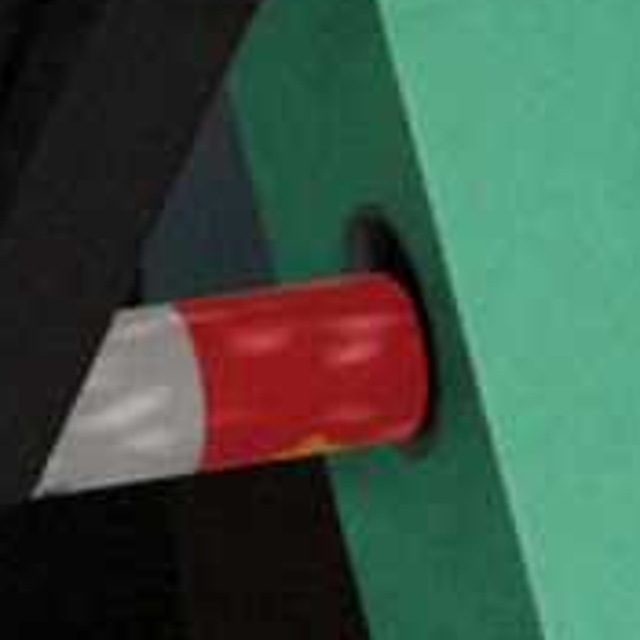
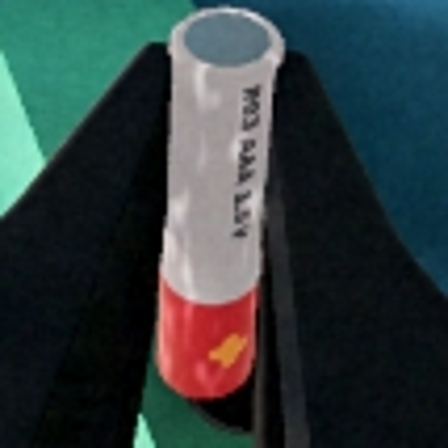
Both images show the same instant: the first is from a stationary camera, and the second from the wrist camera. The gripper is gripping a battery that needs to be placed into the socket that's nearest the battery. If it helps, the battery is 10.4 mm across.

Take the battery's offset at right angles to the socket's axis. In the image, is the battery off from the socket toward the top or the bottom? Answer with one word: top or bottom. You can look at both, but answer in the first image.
bottom

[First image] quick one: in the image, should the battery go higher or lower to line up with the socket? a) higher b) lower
a

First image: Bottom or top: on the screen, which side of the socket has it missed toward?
bottom

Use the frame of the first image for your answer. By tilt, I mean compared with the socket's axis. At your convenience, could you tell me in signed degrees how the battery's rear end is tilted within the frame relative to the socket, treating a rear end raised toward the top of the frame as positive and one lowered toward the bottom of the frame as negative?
+3°

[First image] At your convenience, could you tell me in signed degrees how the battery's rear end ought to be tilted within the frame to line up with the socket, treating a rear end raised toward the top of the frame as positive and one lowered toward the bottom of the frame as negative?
-3°

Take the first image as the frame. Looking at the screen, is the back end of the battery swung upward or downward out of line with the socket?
upward

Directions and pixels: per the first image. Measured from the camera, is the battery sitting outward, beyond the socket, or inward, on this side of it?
Inward

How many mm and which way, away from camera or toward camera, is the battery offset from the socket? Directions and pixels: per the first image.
5.2 mm toward the camera.
